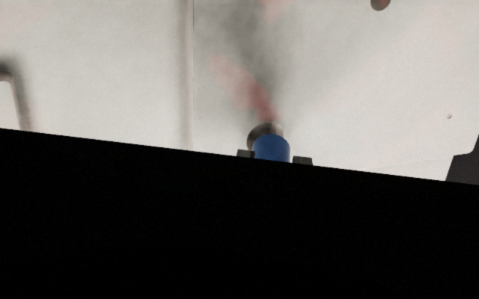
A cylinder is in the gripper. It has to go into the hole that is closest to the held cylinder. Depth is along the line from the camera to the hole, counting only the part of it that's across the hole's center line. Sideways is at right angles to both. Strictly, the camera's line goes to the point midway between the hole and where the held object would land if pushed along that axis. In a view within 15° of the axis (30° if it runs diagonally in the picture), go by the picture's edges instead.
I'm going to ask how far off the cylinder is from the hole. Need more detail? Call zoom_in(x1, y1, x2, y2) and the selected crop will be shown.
zoom_in(210, 100, 310, 200)
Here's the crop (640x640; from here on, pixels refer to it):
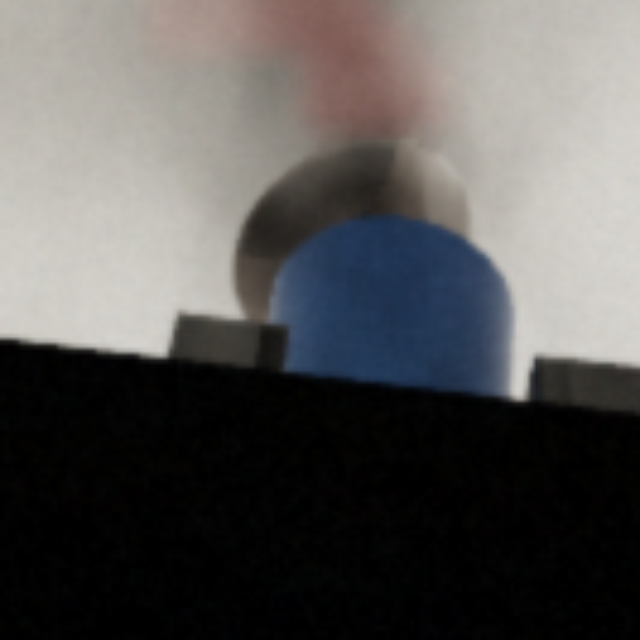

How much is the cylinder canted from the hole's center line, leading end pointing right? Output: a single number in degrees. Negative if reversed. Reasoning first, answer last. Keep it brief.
Leading end at (393, 307)
10 mm back along its center line: (384, 407)
If it were straight, that would be at (450, 388)
The difference has a component of 65.2 px left
At about 15.9 px/mm, that's 65.2 / 15.9 = 4.1 mm
Its rear end leans asin(4.1 / 10) = 24° that way, so its leading end points right
Answer: 24

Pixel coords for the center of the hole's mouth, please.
(354, 250)

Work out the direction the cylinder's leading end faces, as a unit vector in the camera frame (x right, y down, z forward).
[0.11, -0.64, 0.76]

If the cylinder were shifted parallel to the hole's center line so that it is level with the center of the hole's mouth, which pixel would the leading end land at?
(356, 254)

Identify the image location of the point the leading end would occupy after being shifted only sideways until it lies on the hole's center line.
(391, 303)
